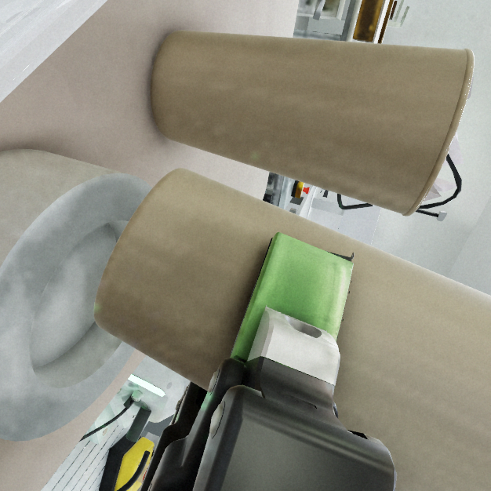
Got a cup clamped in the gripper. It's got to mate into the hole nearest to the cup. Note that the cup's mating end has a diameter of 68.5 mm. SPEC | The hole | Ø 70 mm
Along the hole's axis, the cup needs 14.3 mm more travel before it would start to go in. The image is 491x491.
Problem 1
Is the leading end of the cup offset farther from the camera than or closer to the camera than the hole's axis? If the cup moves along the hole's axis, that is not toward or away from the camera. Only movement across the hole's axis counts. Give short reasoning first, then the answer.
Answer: Leading end at (142, 244), hole at (102, 302)
Gap along the axis ≈ 14.3 mm
Pushed straight in, it lands at (111, 234)
Its miss has a component of 19.2 px closer to the camera
Scale that way ≈ 1.39 px/mm
Offset = 19.2 / 1.39 = 13.8 mm
So: closer
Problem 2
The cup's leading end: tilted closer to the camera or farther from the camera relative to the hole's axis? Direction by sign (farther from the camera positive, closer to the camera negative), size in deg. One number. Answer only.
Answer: -16
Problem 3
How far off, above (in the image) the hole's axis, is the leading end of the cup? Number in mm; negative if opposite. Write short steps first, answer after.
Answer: Leading end at (142, 244), hole at (102, 302)
Gap along the axis ≈ 14.3 mm
Pushed straight in, it lands at (111, 234)
Its miss has a component of 66.5 px up in the image
Scale that way ≈ 2.54 px/mm
Offset = 66.5 / 2.54 = 26.2 mm
So: 26.2
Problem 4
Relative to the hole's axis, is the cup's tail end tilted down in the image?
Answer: yes
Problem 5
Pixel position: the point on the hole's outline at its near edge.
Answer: (43, 291)
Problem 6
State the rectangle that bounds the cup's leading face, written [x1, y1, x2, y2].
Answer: [90, 166, 182, 324]
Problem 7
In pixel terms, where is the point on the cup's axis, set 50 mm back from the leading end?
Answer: (260, 302)
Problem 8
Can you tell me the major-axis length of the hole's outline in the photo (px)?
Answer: 184 px
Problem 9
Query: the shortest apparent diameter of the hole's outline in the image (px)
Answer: 94 px
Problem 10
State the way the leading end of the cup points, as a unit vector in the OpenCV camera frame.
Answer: [-0.90, -0.44, -0.01]
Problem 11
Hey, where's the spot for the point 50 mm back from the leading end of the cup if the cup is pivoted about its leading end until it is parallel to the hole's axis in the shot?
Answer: (267, 285)
